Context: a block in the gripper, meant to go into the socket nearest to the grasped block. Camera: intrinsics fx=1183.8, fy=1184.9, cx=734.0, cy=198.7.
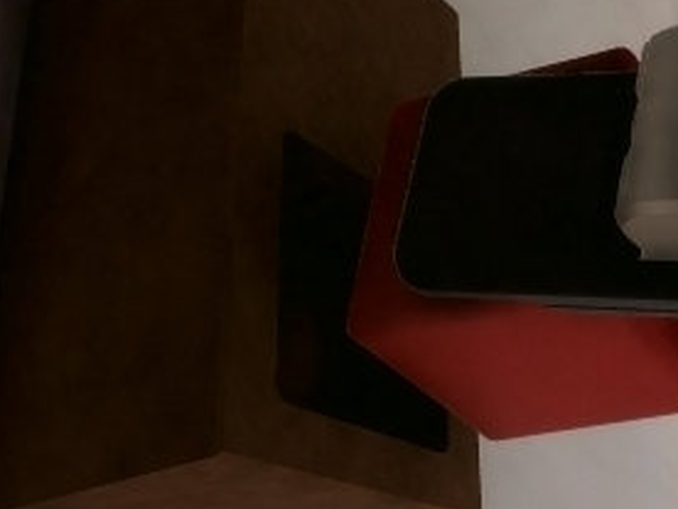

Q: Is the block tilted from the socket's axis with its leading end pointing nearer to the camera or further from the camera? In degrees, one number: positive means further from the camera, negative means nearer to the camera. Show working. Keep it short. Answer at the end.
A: Leading end at (439, 277)
20 mm back along its center line: (600, 245)
If it were straight, that would be at (599, 230)
The difference has a component of 2.4 px nearer to the camera
At about 3.39 px/mm, that's 2.4 / 3.39 = 0.7 mm
Its tail end leans asin(0.7 / 20) = 2° that way, so its leading end points further from the camera
Answer: 2
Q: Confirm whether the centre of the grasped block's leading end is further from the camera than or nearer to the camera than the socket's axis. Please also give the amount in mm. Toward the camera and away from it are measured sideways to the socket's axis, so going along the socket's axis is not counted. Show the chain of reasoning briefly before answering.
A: Leading end at (439, 277), socket at (370, 298)
Gap along the axis ≈ 6.9 mm
Pushed straight in, it lands at (386, 292)
Its miss has a component of 17.7 px further from the camera
Scale that way ≈ 4.91 px/mm
Offset = 17.7 / 4.91 = 3.6 mm
Answer: Further, 3.6 mm
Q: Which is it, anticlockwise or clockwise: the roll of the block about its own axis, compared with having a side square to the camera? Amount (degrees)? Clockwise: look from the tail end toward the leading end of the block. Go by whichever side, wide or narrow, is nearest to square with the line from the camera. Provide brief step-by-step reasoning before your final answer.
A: Across its leading end, its midline runs from (419, 396) to (456, 172)
Square to the camera, that would run from (464, 404) to (414, 150)
So it's rolled about 35° clockwise
Answer: Clockwise, 35 degrees
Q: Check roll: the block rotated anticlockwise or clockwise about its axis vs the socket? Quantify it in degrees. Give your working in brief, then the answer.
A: Across its leading end, its midline runs from (419, 396) to (456, 172)
Matched to the socket, that would run from (433, 404) to (444, 161)
So it's rolled about 11° clockwise
Answer: Clockwise, 11 degrees
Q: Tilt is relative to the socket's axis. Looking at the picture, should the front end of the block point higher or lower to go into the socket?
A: lower
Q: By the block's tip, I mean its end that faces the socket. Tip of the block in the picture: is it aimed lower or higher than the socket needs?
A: higher
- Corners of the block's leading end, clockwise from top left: (387, 99), (516, 234), (488, 447), (336, 334)
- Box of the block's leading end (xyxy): [336, 99, 516, 447]
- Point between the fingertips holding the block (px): (512, 238)
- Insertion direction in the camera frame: [-0.93, 0.27, 0.25]
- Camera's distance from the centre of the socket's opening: 13.8 cm
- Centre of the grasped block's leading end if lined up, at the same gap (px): (423, 283)
